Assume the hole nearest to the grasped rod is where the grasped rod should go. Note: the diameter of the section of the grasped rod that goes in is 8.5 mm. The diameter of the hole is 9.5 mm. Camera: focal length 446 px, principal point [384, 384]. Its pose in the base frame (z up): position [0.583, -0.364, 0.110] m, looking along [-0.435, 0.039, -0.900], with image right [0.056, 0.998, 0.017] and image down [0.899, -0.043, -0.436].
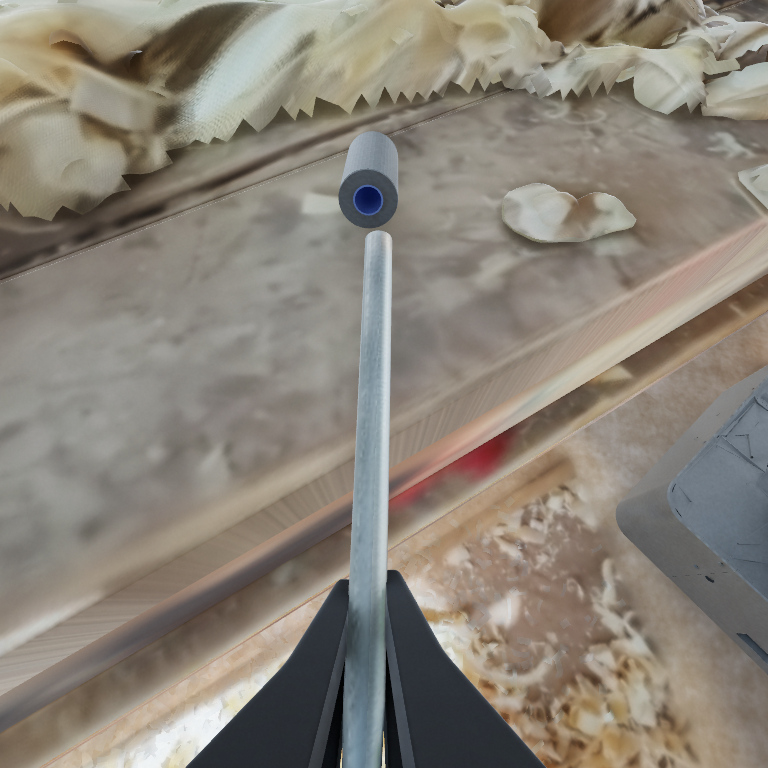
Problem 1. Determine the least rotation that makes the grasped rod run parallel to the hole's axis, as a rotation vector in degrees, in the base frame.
[-1, -19, -1]
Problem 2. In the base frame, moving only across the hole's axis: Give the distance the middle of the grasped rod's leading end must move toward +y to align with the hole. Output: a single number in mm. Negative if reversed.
-4.6
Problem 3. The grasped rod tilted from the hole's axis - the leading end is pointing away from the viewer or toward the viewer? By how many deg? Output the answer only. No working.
toward, 19 deg
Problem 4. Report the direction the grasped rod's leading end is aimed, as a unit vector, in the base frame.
[-1.00, 0.08, 0.00]
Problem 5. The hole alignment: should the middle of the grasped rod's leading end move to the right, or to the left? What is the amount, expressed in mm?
left, 4.6 mm
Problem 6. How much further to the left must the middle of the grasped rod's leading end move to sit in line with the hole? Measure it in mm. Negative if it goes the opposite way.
4.6
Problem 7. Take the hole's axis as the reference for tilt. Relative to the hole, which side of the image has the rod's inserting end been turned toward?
Left
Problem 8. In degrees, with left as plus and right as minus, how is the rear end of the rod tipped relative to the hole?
-2°
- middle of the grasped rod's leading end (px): [378, 238]
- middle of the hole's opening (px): [368, 200]
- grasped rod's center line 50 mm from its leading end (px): [373, 383]
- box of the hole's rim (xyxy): [354, 186, 381, 213]
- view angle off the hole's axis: 23 deg
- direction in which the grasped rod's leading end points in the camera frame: [0.02, -0.90, 0.44]
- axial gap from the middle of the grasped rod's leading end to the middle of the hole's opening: 27.9 mm
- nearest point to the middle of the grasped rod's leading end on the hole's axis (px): [363, 238]
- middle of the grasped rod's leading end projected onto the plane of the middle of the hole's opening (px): [381, 200]
